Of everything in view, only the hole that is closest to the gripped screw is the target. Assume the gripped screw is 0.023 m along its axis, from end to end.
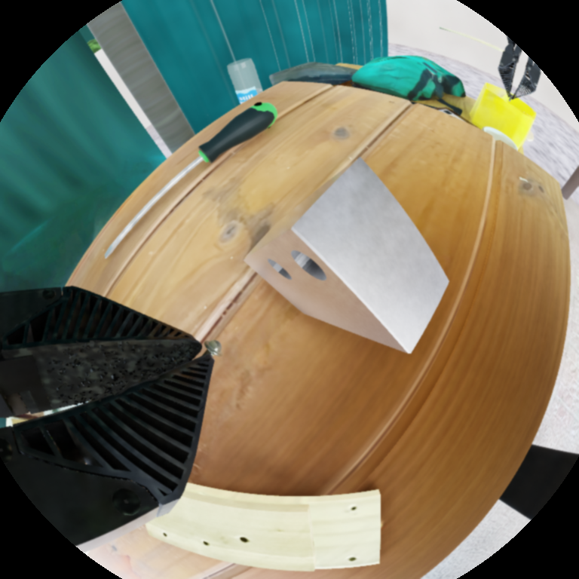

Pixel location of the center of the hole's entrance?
[279, 269]

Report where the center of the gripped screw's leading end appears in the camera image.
[218, 341]

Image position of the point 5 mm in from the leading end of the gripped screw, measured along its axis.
[210, 352]

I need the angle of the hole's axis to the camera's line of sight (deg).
78 degrees

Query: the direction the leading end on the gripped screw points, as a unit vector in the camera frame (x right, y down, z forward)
[0.62, -0.77, 0.14]

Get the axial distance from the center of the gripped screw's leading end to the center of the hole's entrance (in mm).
33.7 mm

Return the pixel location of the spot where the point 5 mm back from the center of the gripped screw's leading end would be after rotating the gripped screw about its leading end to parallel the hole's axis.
[210, 351]

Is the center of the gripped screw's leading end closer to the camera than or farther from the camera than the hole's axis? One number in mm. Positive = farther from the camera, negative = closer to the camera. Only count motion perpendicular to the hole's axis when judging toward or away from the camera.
3.8

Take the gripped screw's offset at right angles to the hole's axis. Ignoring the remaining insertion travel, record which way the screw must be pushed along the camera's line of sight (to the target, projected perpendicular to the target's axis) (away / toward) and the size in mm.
Toward, 3.8 mm
